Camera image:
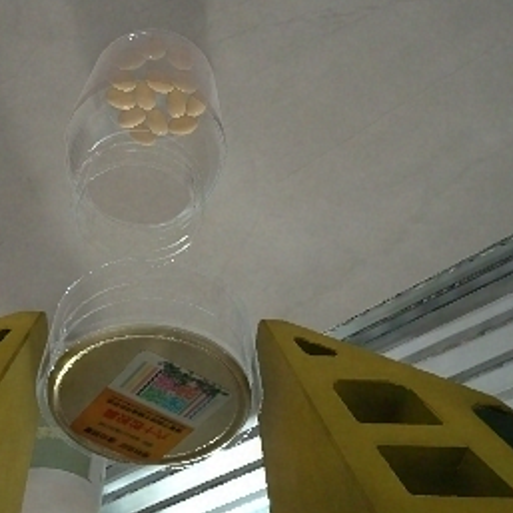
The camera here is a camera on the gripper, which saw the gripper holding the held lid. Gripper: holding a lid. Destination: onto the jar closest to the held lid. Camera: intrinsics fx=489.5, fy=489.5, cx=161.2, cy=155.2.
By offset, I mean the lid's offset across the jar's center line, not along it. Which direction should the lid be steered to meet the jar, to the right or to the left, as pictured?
It should be steered to the left.
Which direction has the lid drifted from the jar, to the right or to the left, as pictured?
It has drifted to the right.
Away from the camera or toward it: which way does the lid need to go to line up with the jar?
toward
